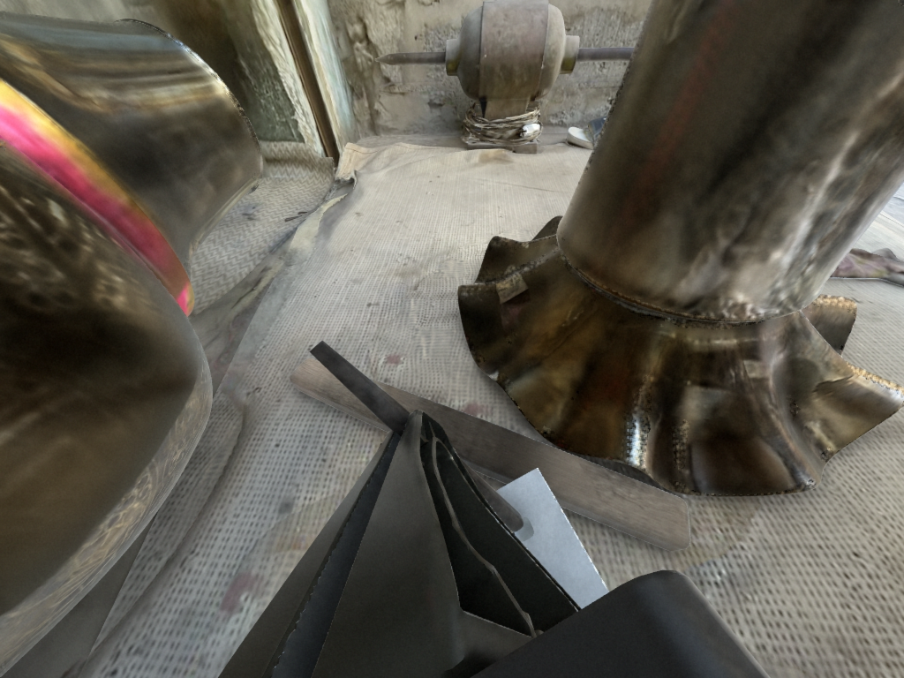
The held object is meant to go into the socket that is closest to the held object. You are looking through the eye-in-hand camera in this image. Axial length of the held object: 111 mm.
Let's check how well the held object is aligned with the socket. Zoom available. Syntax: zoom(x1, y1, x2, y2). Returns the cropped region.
zoom(460, 460, 560, 560)
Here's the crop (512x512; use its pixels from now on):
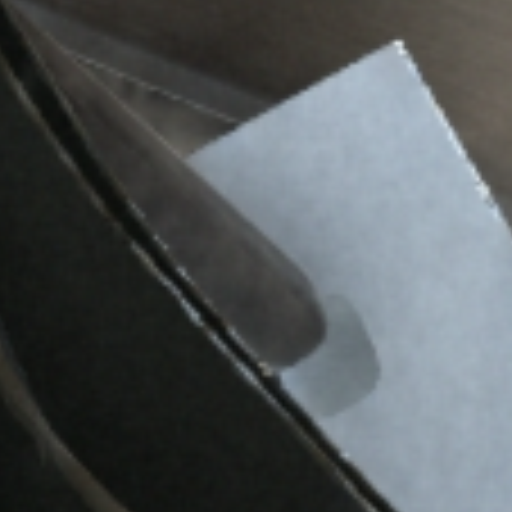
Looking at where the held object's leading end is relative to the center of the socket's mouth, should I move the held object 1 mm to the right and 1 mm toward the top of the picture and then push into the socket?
Not yet. That move goes the wrong way. Swing the held object's rear end 12° to the right and 8° toward the bottom of the picture, pivoting on its leading end. Shift the held object 1 mm to the right and 1 mm toward the bottom of the picture. Then slide it straight in.
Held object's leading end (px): [292, 324]
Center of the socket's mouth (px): [324, 355]
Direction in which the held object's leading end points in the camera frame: [0.62, 0.70, 0.35]
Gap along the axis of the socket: 4 mm
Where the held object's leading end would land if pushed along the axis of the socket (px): [306, 340]
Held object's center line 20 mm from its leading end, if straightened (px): [209, 228]
